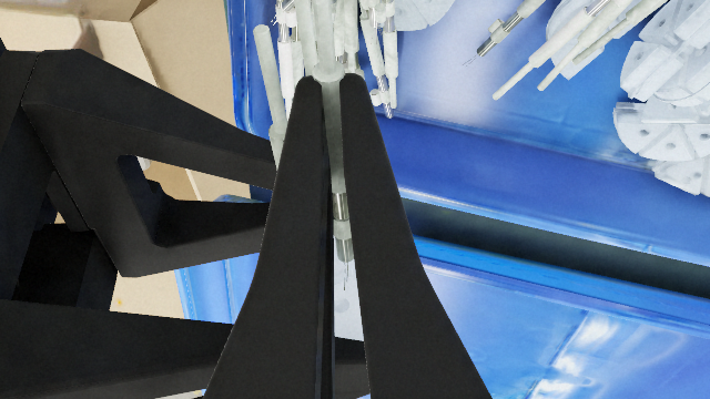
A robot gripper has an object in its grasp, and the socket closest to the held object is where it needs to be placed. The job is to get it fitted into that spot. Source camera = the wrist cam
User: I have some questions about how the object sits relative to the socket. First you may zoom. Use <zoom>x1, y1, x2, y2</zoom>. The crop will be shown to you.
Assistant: <zoom>280, 200, 420, 340</zoom>
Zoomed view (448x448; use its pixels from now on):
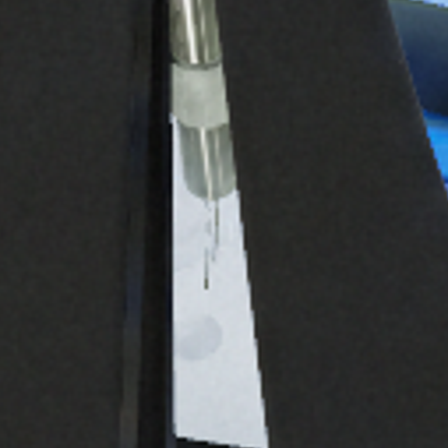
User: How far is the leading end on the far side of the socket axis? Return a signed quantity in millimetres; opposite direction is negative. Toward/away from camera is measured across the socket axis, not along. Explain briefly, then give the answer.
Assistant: Leading end at (210, 274), socket at (194, 338)
Gap along the axis ≈ 2.9 mm
Pushed straight in, it lands at (214, 298)
Its miss has a component of 36.6 px away from the camera
Scale that way ≈ 13.51 px/mm
Offset = 36.6 / 13.51 = 2.7 mm
So: 2.7
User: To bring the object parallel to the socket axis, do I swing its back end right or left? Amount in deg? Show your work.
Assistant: Leading end at (210, 274)
20 mm back along its center line: (192, 95)
If it were straight, that would be at (184, 91)
The difference has a component of 7.5 px right
At about 17.53 px/mm, that's 7.5 / 17.53 = 0.4 mm
Its back end leans asin(0.4 / 20) = 1° that way, so its leading end points left
So: left, 1 deg
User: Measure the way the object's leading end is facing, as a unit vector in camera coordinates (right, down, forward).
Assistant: [0.04, 0.60, 0.80]
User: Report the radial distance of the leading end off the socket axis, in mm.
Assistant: 3.2 mm
